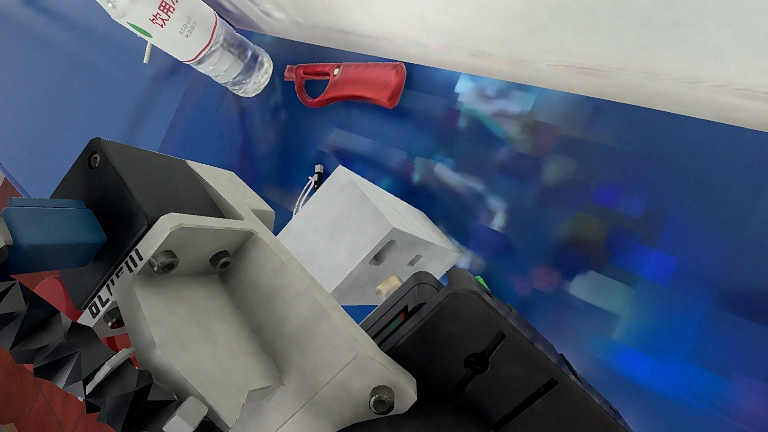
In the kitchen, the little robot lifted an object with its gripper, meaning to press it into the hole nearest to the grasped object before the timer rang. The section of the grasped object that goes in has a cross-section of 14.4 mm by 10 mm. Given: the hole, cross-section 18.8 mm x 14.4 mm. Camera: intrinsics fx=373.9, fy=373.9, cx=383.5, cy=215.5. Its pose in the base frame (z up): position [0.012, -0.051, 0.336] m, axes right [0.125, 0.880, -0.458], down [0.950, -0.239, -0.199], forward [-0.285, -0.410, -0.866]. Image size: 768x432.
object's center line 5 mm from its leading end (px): [390, 289]
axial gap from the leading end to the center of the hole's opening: 11 mm
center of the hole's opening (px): [384, 253]
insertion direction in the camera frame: [-0.58, -0.67, 0.46]
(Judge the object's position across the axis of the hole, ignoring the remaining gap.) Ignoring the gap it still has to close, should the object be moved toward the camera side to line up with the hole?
Yes
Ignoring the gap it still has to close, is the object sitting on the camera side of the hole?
No
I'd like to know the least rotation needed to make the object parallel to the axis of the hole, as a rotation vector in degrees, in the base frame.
[0, 0, 1]
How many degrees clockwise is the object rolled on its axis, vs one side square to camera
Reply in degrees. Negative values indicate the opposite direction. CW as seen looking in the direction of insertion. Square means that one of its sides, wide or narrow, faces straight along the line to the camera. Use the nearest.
-8.9
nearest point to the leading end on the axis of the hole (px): [397, 268]
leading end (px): [385, 281]
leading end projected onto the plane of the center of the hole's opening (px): [373, 266]
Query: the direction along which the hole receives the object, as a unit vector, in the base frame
[-0.84, -0.54, 0.00]
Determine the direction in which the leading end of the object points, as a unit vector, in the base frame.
[-0.85, -0.52, 0.01]
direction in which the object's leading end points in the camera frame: [-0.57, -0.69, 0.45]
